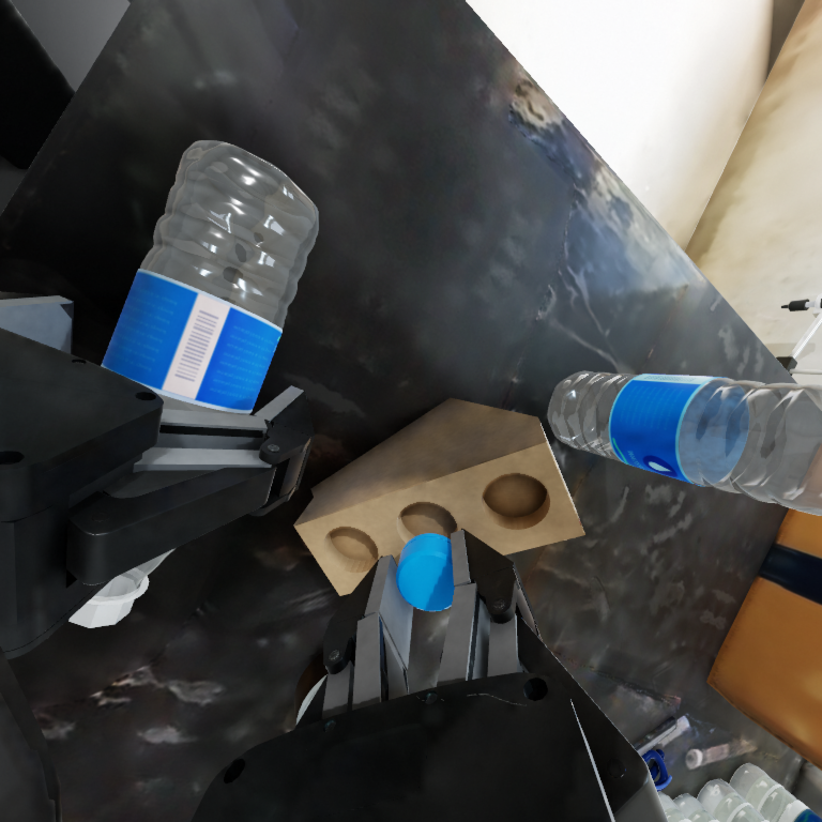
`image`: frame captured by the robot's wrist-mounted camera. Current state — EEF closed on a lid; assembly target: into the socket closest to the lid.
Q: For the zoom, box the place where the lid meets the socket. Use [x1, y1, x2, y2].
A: [340, 460, 500, 620]
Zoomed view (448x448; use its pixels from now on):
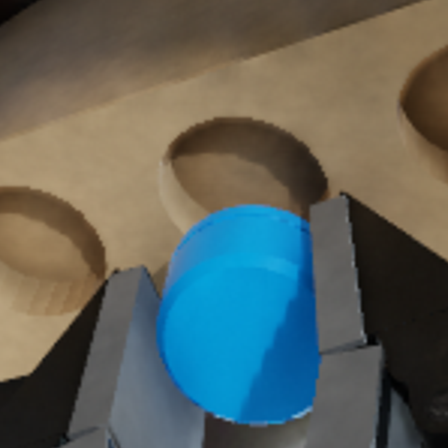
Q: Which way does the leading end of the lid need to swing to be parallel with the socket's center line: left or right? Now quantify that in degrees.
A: 2° right
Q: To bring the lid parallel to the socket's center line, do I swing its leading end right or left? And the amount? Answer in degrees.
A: 2° right
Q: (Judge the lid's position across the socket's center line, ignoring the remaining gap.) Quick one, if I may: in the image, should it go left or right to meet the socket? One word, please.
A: left
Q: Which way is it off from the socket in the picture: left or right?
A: Right
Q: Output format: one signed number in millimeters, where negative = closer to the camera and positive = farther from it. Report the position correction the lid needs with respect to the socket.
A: -7.1
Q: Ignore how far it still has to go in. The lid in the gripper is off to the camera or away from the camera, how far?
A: Away from the camera, 7.1 mm.
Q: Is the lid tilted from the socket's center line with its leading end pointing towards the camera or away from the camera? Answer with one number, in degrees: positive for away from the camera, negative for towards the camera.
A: 10
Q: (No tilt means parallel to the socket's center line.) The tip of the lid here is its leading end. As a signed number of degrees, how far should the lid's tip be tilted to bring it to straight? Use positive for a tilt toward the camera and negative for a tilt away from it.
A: +10°
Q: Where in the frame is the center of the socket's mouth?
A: (242, 190)
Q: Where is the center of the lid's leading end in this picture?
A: (256, 286)
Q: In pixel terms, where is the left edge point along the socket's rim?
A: (158, 171)
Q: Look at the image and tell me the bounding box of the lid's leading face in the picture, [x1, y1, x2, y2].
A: [168, 203, 347, 365]
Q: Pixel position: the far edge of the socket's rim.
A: (230, 257)
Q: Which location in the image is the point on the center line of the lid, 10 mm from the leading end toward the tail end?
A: (252, 323)
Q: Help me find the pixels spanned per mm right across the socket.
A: 5.7
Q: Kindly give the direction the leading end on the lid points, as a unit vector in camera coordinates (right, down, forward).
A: [0.12, -0.19, 0.97]
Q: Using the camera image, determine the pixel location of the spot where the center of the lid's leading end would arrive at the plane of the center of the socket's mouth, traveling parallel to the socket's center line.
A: (266, 229)
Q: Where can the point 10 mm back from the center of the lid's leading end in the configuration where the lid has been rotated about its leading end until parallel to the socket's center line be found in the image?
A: (248, 332)
